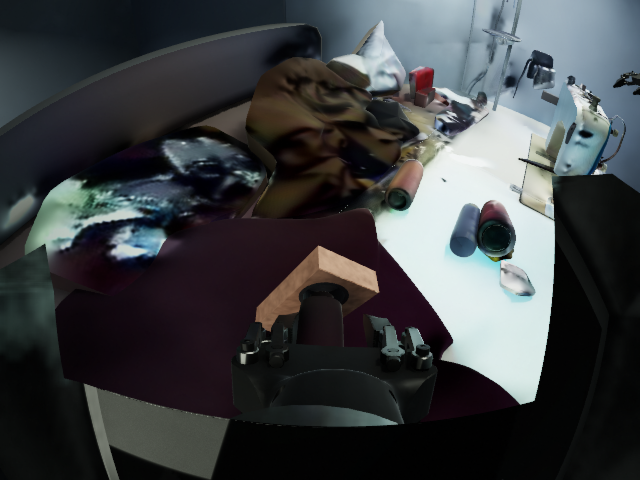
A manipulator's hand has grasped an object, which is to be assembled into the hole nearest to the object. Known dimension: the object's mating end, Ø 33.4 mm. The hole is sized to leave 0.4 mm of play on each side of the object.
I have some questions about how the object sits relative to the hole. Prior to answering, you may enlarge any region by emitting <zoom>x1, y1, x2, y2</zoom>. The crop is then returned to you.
<zoom>250, 260, 360, 370</zoom>
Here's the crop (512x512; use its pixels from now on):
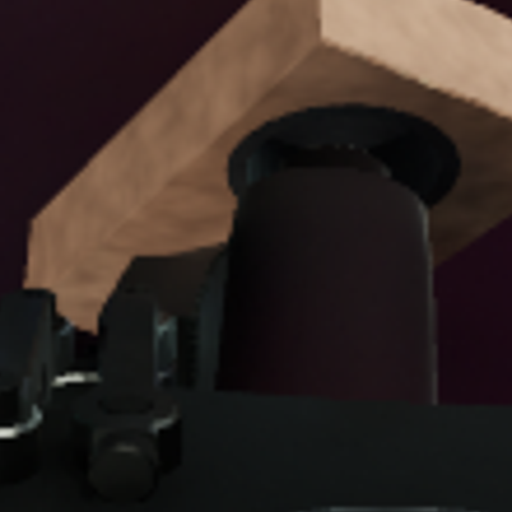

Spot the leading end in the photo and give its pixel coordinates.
[333, 168]

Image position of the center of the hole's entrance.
[343, 173]

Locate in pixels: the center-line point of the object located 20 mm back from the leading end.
[328, 273]

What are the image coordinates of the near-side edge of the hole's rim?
[341, 116]

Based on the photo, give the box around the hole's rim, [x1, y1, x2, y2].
[246, 116, 440, 223]

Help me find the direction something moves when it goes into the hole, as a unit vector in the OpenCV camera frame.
[-0.03, -0.71, 0.70]

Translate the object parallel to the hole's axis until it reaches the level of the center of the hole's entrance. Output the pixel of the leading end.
[332, 154]

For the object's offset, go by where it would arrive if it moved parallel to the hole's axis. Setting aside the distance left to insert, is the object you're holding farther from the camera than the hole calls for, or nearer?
Nearer

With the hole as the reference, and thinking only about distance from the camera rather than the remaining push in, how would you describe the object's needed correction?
Further from the camera

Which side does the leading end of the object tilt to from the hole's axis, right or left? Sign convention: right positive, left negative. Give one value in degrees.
4

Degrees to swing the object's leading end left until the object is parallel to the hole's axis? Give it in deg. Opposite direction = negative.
4

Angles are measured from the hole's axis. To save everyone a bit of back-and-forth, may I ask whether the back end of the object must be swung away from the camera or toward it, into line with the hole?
Toward

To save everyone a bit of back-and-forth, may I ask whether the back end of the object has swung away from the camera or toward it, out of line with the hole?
Away
